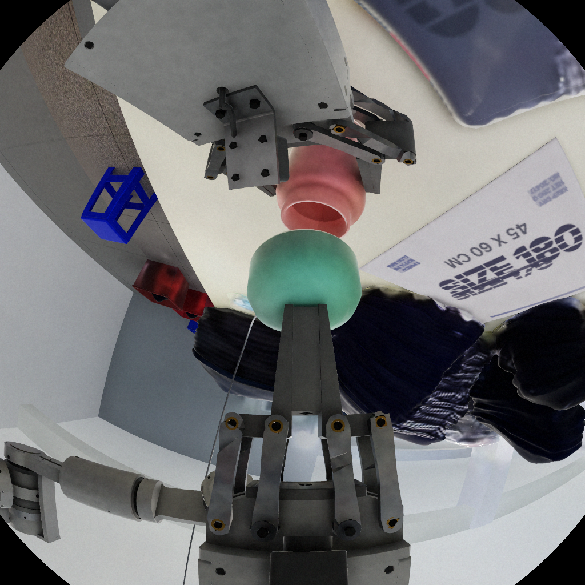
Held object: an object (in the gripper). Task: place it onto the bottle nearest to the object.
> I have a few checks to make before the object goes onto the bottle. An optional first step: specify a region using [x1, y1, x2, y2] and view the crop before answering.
[190, 110, 380, 300]
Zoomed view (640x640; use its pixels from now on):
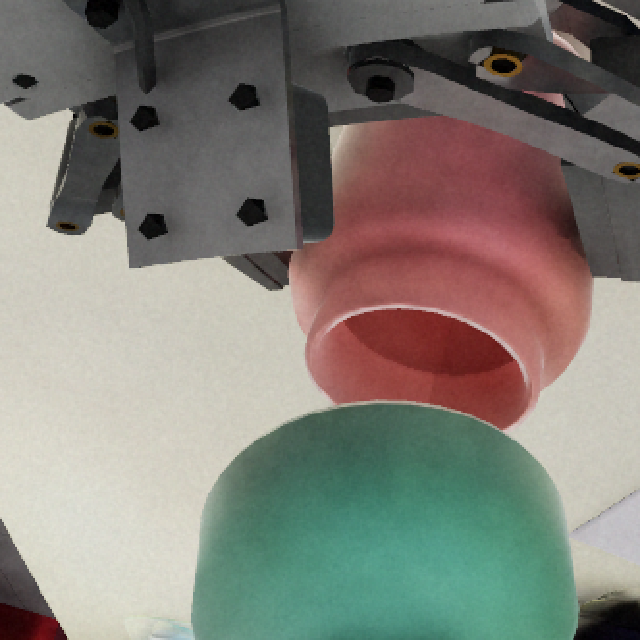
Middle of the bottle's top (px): (419, 380)
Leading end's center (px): (383, 535)
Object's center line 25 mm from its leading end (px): (385, 632)
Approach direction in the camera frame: [0.22, -0.91, 0.35]
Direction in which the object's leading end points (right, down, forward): [0.02, -0.78, 0.63]
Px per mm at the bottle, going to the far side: 2.5

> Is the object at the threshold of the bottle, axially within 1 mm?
No
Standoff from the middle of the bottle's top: 47 mm
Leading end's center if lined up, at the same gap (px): (379, 553)
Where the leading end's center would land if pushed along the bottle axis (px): (424, 357)

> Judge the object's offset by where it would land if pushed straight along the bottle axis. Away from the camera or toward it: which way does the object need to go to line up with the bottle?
away

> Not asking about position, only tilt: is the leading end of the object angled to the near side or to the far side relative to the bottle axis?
Far side

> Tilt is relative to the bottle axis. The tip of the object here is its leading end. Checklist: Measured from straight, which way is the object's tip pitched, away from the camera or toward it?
The tip is pitched 19° away from the camera.
